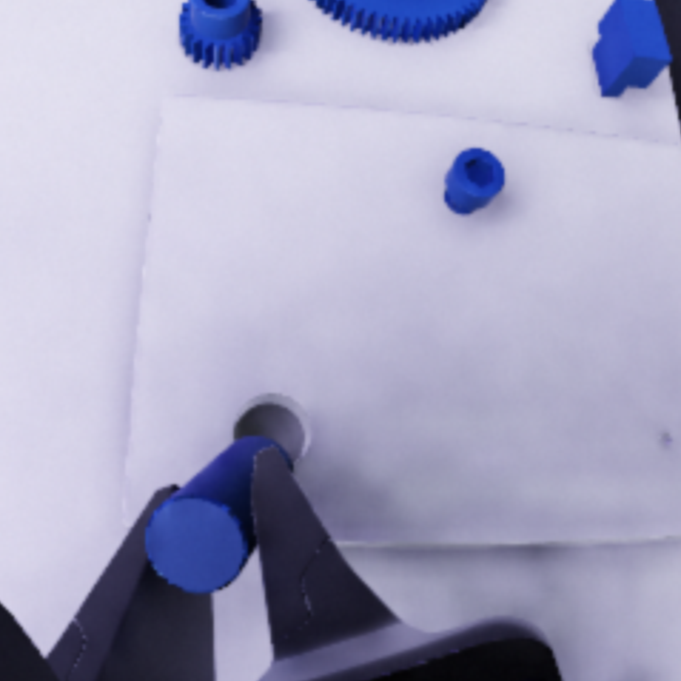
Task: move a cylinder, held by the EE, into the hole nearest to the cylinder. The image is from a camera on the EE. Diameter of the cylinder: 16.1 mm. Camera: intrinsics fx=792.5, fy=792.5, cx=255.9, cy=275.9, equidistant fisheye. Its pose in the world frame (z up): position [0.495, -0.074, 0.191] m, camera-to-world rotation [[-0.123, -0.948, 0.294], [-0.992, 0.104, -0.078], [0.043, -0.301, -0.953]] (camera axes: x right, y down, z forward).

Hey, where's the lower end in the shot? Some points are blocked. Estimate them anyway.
(256, 472)
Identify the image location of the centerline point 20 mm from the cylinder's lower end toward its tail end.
(236, 496)
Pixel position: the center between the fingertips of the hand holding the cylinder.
(221, 489)
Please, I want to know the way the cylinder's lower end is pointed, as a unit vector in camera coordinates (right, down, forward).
[0.19, 0.01, 0.98]
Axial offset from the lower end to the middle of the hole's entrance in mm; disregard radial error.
Can't tell exactly from nearly end-on: about 0 to 14 mm. A side view would settle it.
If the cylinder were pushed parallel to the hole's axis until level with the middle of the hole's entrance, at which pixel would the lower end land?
(255, 473)
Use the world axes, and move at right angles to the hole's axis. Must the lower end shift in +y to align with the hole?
No
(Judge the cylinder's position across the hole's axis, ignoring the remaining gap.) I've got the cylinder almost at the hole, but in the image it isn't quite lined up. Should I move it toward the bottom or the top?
top
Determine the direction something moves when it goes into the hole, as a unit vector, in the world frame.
[0.00, 0.00, -1.00]
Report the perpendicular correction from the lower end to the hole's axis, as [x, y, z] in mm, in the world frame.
[8.6, -4.8, 0.0]
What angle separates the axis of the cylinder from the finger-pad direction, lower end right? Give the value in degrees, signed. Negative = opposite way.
0
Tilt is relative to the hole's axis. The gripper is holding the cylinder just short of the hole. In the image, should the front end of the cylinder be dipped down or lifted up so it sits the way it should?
down
